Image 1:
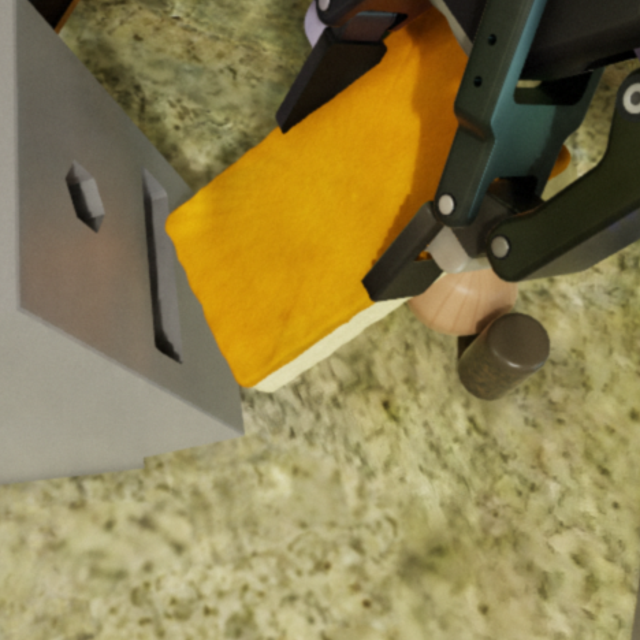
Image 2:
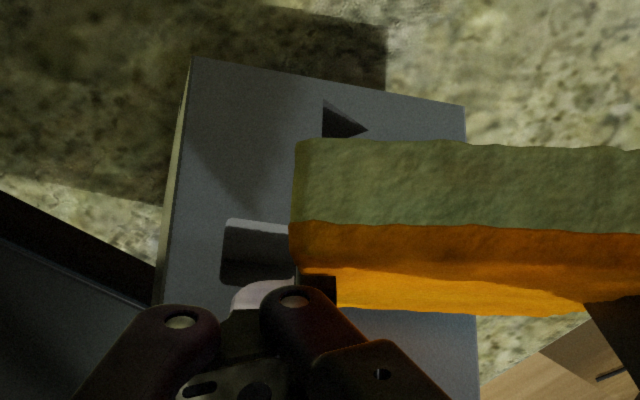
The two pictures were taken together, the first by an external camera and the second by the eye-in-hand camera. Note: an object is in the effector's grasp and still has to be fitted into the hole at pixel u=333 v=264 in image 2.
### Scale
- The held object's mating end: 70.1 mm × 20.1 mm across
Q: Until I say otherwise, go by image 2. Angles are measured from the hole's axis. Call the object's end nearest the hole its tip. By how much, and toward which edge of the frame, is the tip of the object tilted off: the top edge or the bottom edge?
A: 12° toward the top edge

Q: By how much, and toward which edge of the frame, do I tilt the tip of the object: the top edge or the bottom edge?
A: 12° toward the bottom edge

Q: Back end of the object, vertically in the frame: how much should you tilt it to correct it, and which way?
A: 12°, up

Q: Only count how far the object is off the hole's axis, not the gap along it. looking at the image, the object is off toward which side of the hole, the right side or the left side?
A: the right side

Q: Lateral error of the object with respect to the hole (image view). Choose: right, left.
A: Right

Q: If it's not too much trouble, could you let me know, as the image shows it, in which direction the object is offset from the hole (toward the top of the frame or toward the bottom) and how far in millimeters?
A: Toward the bottom of the frame, 10 mm

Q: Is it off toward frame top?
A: No

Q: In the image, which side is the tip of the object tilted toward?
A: Right

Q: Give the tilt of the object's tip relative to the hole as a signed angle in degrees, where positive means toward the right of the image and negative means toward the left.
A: +17°

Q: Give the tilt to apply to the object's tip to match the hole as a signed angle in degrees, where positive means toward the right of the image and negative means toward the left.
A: -17°
